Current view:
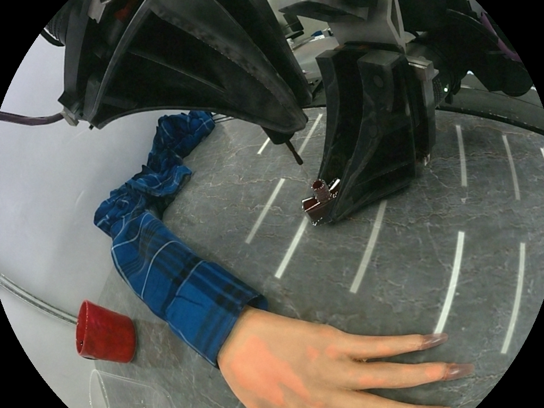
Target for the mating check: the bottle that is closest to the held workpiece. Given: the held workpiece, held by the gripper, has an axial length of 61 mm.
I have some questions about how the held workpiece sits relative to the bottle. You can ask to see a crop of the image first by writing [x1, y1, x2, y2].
[250, 110, 350, 210]
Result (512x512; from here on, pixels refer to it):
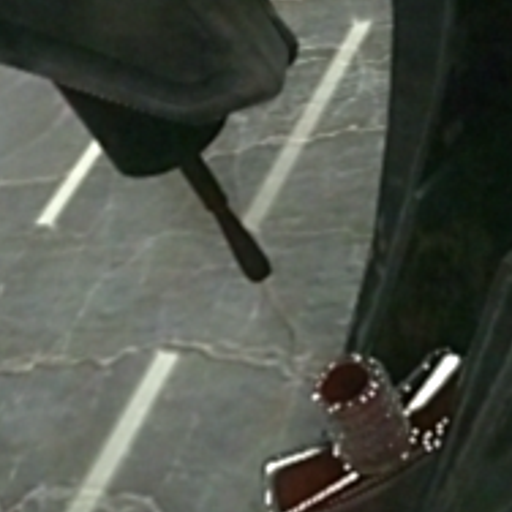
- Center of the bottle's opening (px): (344, 382)
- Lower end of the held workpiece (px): (261, 275)
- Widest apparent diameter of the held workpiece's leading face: 30 px
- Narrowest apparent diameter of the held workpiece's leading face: 19 px
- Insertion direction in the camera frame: [0.49, 0.52, 0.70]
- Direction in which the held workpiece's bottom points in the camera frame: [0.50, 0.51, 0.69]
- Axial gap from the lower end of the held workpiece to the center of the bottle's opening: 22.8 mm
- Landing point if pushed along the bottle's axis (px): (323, 381)
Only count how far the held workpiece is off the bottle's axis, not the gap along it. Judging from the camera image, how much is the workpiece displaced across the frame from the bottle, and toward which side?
2.6 mm toward the left
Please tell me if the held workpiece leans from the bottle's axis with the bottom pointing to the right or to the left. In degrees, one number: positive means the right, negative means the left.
1
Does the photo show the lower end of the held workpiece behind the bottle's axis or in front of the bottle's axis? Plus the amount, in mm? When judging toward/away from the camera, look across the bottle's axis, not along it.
2.2 mm behind
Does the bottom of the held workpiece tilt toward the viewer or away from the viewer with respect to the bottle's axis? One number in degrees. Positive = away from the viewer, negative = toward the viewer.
0
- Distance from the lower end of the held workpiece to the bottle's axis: 3.5 mm
